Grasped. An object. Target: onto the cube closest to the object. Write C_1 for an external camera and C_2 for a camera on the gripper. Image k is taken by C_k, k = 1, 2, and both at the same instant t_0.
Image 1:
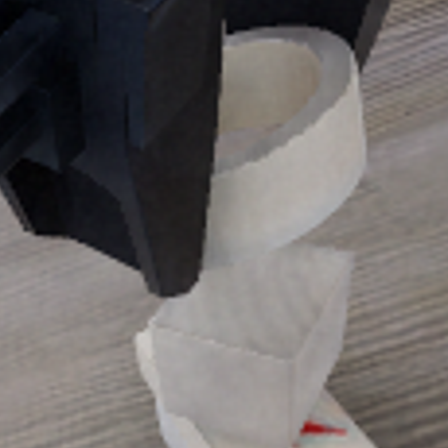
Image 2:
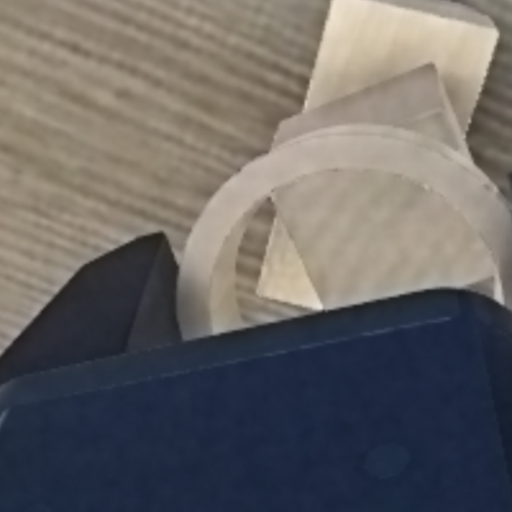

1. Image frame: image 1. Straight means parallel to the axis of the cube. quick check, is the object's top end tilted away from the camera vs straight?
yes
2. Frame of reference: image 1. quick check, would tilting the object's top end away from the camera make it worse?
yes
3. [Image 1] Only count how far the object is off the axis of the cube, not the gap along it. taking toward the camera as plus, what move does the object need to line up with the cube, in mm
-1.0 mm
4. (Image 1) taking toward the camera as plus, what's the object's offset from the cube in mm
+1.0 mm
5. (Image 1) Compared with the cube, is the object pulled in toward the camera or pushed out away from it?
Pulled in
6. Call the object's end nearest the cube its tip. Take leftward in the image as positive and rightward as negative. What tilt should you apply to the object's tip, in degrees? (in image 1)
10.6°
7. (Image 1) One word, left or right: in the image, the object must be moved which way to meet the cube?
right
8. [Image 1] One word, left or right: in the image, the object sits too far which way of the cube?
left
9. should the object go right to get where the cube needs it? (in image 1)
yes
